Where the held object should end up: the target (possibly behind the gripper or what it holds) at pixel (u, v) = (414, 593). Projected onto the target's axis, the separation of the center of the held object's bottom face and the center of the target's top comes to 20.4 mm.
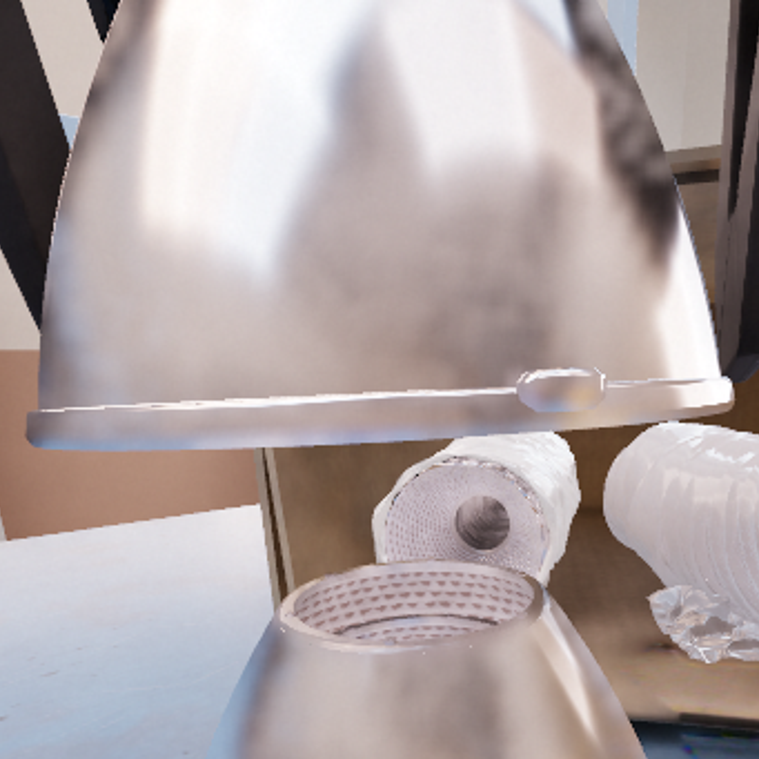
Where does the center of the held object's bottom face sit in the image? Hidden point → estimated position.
x=396, y=419
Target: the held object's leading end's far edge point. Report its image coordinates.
x=397, y=411
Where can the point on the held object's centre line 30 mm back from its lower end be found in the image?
x=374, y=117
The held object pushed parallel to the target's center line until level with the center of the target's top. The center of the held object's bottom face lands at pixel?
x=406, y=587
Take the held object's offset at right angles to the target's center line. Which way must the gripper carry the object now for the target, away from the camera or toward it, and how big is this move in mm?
Toward the camera, 3 mm.
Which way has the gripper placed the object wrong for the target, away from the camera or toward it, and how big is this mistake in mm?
Away from the camera, 3 mm.
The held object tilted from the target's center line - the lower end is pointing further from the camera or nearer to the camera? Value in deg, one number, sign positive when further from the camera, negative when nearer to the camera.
-1
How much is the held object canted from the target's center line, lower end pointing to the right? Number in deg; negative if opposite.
1
